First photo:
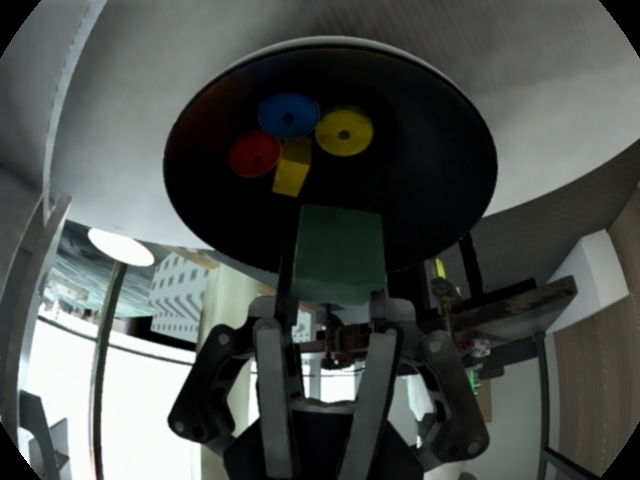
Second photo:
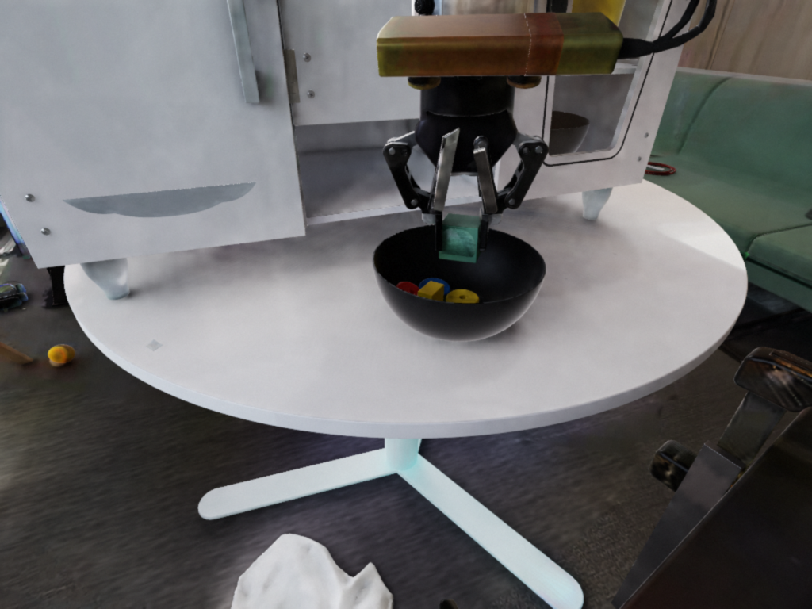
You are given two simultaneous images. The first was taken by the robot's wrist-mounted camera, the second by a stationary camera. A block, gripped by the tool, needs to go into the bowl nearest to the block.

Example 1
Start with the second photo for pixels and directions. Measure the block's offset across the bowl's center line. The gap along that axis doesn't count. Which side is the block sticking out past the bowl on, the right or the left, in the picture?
right
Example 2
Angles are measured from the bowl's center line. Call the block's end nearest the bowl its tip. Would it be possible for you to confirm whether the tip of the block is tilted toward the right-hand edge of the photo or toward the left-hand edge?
It is tilted toward the right-hand edge.
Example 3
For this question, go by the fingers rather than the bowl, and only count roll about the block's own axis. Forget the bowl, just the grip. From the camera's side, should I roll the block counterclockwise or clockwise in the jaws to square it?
counterclockwise
